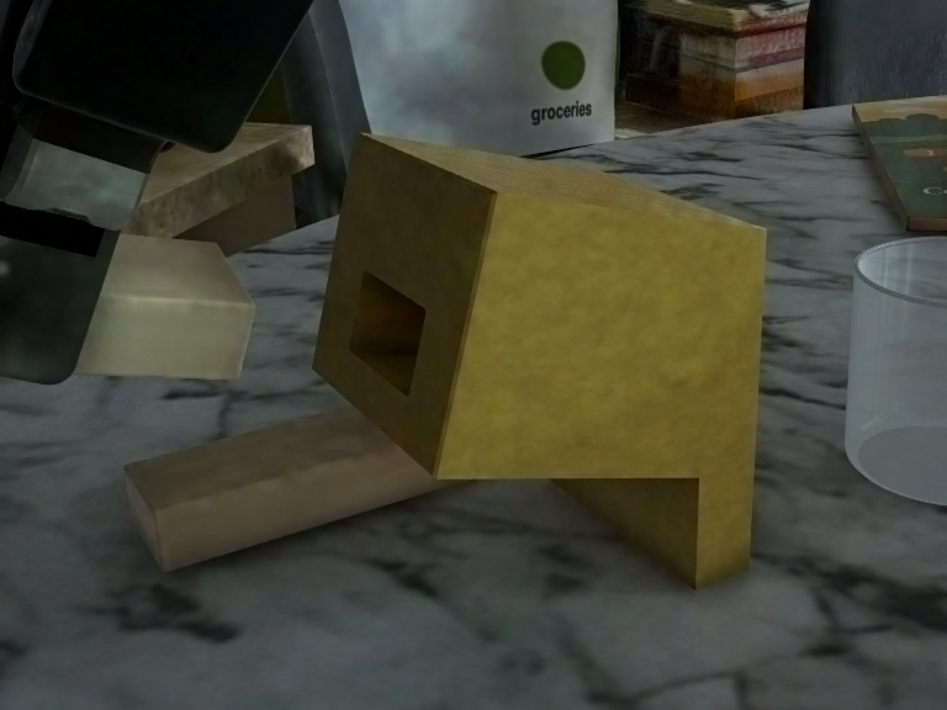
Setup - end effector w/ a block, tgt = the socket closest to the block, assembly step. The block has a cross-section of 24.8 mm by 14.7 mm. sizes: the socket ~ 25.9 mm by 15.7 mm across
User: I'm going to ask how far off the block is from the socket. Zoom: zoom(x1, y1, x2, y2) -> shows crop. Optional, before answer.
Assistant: zoom(80, 40, 560, 520)
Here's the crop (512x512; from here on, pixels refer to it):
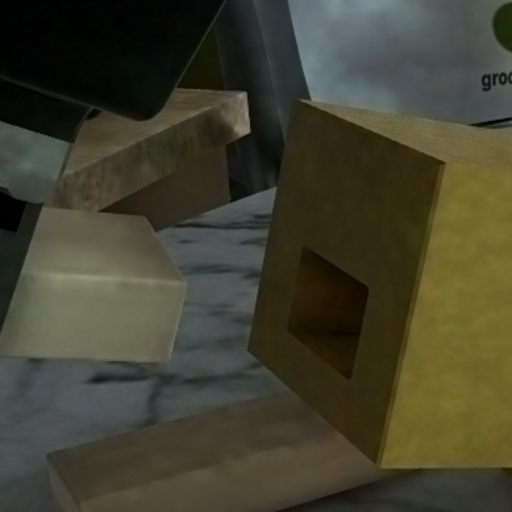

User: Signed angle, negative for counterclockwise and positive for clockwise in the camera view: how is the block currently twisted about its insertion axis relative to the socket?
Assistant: 11°

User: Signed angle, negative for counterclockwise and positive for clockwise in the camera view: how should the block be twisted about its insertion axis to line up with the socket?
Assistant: -11°

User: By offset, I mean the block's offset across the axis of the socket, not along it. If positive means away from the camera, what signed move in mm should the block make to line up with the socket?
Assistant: -10 mm

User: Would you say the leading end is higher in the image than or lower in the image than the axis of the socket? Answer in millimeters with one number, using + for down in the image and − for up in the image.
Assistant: -2

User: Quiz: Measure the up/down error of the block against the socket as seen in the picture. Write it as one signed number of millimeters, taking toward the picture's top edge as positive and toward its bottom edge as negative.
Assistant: +2 mm

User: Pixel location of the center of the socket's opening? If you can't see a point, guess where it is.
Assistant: [325, 310]

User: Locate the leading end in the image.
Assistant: [158, 287]

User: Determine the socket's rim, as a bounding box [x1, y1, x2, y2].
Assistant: [286, 244, 369, 381]

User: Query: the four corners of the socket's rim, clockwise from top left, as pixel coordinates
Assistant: [303, 244], [369, 287], [350, 381], [286, 330]

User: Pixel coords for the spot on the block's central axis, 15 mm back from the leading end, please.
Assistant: [66, 281]

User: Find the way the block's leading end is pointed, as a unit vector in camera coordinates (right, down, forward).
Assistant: [0.86, 0.04, 0.51]

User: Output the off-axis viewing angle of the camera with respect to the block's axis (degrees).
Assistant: 71

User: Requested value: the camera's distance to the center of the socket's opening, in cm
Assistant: 21.8 cm

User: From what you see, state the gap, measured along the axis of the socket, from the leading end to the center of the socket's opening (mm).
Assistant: 26

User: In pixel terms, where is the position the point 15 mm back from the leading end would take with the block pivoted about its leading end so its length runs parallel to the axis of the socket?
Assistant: [66, 281]

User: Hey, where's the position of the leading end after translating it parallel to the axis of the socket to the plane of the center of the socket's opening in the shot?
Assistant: [299, 297]
